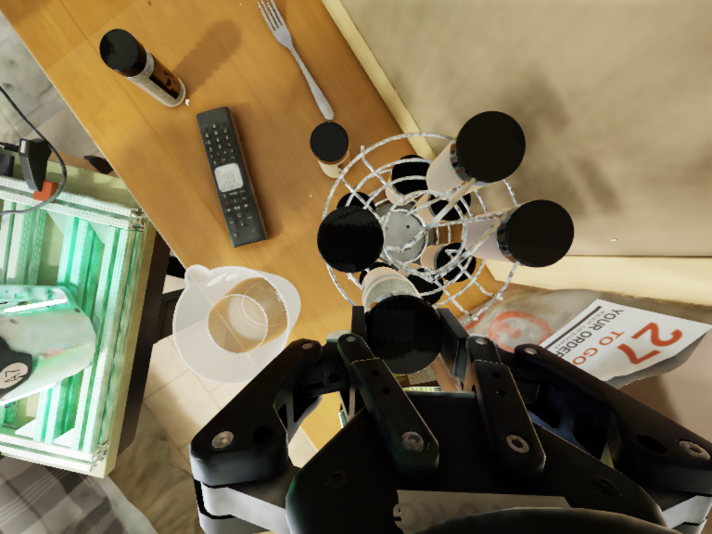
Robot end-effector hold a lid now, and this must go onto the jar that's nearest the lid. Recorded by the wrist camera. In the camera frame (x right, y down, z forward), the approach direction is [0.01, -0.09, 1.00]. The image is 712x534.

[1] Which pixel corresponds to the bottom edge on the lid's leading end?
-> (399, 365)
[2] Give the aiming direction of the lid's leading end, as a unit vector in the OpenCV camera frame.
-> [0.02, -0.08, 1.00]
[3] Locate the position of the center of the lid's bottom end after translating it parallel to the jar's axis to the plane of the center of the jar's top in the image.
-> (391, 311)
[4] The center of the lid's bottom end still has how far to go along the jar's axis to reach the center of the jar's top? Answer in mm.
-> Unclear when looking along the axis: probably 27 to 49 mm. A look from the side would settle it.
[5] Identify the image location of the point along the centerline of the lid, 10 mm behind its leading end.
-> (402, 334)
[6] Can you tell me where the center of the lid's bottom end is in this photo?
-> (399, 328)
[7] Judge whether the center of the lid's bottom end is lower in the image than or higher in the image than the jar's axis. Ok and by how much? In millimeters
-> Lower, 6.4 mm
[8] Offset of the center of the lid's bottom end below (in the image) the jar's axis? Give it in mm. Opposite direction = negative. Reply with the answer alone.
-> 6.4
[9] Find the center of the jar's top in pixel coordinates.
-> (391, 302)
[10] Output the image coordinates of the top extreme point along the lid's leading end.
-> (400, 290)
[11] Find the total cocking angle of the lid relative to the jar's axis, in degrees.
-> 0 degrees
